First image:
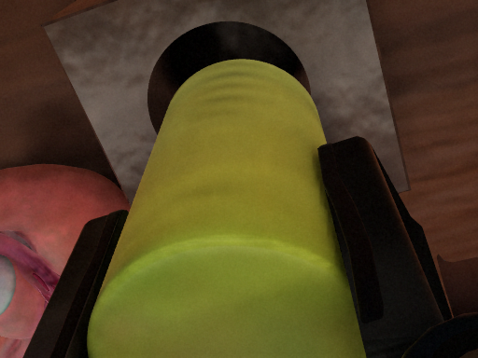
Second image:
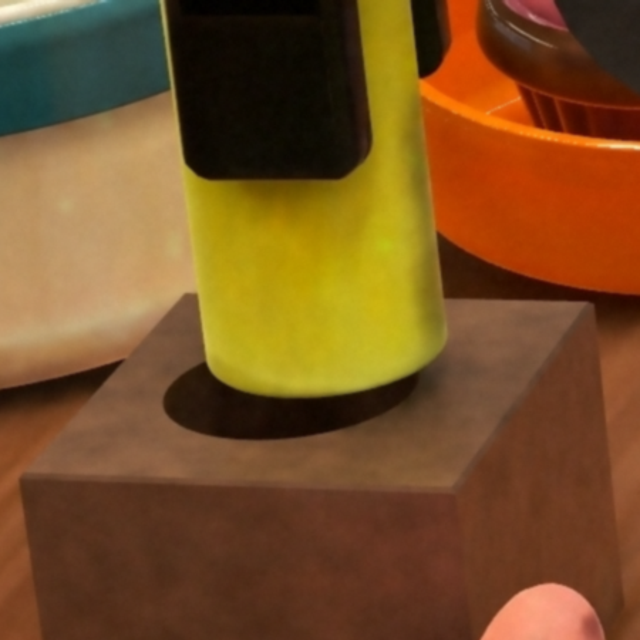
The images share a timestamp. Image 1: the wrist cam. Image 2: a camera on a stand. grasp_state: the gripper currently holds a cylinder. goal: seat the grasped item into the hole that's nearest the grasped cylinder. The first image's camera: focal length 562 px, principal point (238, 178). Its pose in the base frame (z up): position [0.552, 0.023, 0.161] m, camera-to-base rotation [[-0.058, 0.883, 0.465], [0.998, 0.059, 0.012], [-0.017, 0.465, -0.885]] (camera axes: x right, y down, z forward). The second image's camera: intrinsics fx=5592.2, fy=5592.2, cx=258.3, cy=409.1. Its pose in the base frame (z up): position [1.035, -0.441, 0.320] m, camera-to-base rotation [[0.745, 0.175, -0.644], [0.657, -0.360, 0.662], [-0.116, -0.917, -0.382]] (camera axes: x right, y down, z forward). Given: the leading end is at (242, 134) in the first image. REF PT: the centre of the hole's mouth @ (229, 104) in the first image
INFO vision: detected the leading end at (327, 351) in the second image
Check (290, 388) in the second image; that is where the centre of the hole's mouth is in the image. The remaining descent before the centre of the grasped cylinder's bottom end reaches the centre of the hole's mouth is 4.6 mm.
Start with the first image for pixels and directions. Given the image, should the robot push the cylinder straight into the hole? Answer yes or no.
No. Shift the cylinder 3 mm left and 4 mm towards the camera. Then slide it straight in.
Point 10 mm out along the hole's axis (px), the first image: (227, 123)
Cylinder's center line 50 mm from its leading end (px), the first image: (235, 309)
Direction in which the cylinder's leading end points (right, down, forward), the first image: [0.02, -0.47, 0.88]
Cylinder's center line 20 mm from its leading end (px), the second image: (309, 201)
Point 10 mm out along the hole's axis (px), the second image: (281, 313)
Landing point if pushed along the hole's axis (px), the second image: (331, 385)
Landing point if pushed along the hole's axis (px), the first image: (242, 125)
